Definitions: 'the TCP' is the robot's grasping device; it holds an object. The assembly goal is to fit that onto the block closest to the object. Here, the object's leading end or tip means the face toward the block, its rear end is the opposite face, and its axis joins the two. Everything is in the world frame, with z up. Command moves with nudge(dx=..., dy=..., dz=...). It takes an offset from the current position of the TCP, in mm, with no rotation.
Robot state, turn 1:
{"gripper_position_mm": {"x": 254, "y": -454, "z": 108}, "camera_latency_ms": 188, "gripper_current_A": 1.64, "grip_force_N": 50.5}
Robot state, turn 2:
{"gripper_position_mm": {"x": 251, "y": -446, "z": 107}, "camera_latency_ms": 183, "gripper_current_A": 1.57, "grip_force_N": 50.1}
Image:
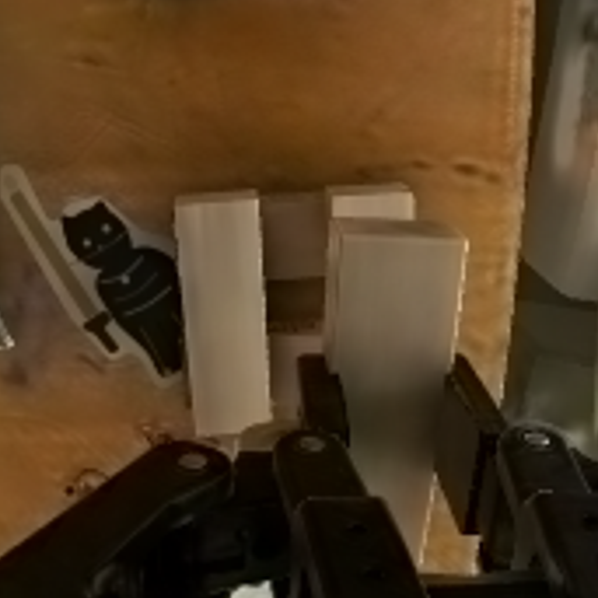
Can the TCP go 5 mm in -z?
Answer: nudge(dx=0, dy=0, dz=-5)
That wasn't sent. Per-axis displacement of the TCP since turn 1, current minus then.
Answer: {"x": -3, "y": 8, "z": -1}
